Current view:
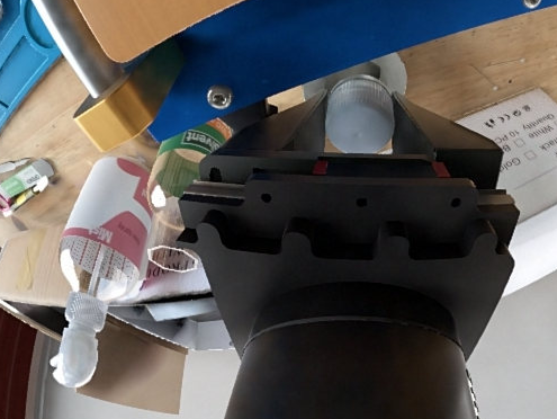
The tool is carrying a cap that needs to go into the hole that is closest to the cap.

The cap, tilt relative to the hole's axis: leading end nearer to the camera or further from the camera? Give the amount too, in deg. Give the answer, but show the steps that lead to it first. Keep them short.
Leading end at (360, 102)
20 mm back along its center line: (359, 126)
If it were straight, that would be at (369, 126)
The difference has a component of 2.9 px nearer to the camera
At about 1.69 px/mm, that's 2.9 / 1.69 = 1.7 mm
Its rear end leans asin(1.7 / 20) = 5° that way, so its leading end points further from the camera
Answer: Further, 5°
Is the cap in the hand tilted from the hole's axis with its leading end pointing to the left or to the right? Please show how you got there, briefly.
Leading end at (360, 102)
20 mm back along its center line: (359, 126)
If it were straight, that would be at (369, 126)
The difference has a component of 9.0 px to the left
At about 2.21 px/mm, that's 9.0 / 2.21 = 4.1 mm
Its rear end leans asin(4.1 / 20) = 12° that way, so its leading end points to the right
Answer: Right
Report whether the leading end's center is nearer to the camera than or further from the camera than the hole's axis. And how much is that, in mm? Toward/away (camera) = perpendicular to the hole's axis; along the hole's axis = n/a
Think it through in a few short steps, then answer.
Leading end at (360, 102), hole at (356, 88)
Gap along the axis ≈ 8.6 mm
Pushed straight in, it lands at (357, 93)
Its miss has a component of 4.6 px further from the camera
Scale that way ≈ 1.59 px/mm
Offset = 4.6 / 1.59 = 2.9 mm
Answer: Further, 2.9 mm
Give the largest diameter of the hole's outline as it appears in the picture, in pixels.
64 px
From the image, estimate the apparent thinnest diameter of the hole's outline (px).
54 px
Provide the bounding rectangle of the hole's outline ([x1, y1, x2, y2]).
[324, 59, 387, 115]
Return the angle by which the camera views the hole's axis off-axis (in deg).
33°
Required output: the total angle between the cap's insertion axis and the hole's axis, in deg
13°
